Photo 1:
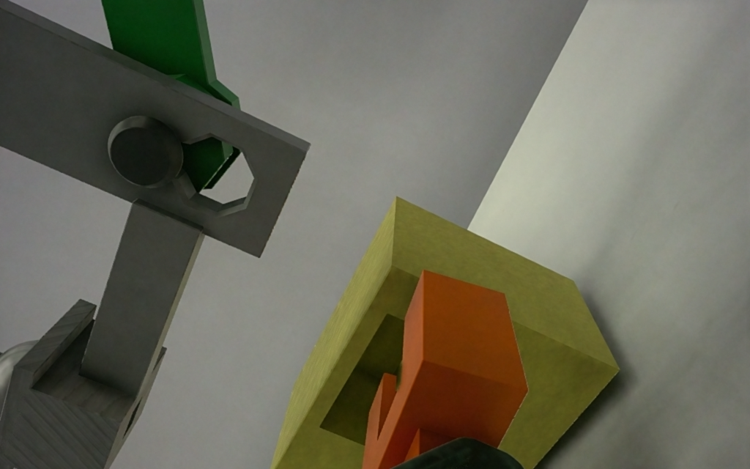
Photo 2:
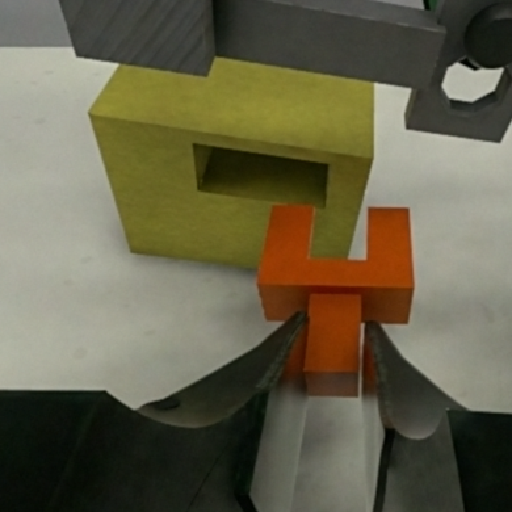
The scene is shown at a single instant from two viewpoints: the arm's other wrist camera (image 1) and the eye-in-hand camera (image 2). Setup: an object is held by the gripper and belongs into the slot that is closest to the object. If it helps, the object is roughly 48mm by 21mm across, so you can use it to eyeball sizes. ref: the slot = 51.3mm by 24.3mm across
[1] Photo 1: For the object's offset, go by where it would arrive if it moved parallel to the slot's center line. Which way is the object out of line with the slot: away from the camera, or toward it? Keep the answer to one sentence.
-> It is out of line toward the camera.
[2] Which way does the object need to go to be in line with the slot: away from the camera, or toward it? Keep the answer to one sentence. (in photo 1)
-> It needs to go away from the camera.
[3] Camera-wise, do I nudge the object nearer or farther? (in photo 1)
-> farther
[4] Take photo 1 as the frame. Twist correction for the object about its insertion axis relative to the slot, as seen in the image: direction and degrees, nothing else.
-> clockwise 10°
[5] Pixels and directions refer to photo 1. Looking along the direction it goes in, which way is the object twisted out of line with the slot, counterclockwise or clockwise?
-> It's twisted 10° counterclockwise out of line.
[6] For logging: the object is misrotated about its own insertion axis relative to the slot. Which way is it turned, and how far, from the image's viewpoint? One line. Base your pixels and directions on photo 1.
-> counterclockwise 10 degrees
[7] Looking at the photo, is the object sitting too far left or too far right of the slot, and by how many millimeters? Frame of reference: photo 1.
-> Too far right, 13.4 mm
